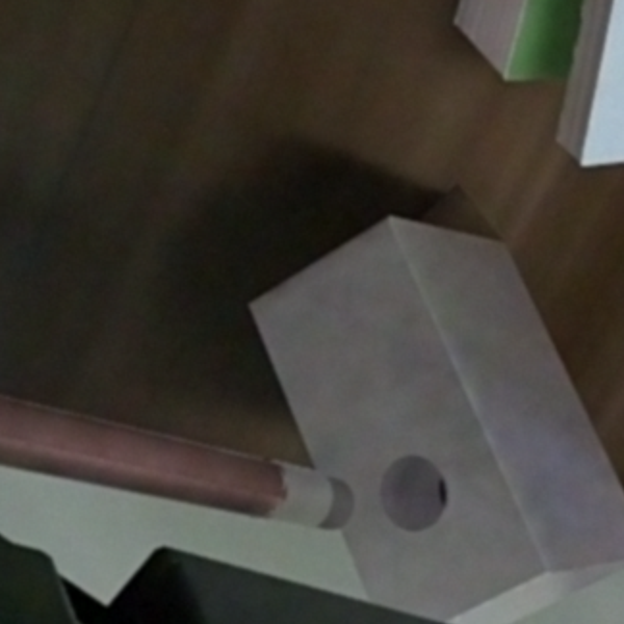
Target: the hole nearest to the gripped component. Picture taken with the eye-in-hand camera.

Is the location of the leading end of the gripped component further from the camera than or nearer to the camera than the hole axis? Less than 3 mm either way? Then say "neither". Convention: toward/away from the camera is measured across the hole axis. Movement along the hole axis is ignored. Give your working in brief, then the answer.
Leading end at [338, 505], hole at [412, 493]
Gap along the axis ≈ 31.6 mm
Pushed straight in, it lands at [443, 497]
Its miss has a component of 30.2 px nearer to the camera
Scale that way ≈ 5.88 px/mm
Offset = 30.2 / 5.88 = 5.1 mm
So: nearer
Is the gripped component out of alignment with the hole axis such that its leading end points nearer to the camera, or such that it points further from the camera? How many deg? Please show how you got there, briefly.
If it were straight, the gripped component would be seen about 30° from end-on
It's seen about 39° from end-on
Its back end leans 39 - 30 = 9° further from the camera, so its leading end points nearer to the camera
So: 9° nearer
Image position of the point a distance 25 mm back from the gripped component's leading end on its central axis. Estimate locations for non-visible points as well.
[212, 477]
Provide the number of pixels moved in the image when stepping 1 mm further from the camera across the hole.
5.8
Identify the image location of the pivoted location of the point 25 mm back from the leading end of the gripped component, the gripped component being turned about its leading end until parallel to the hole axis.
[234, 513]
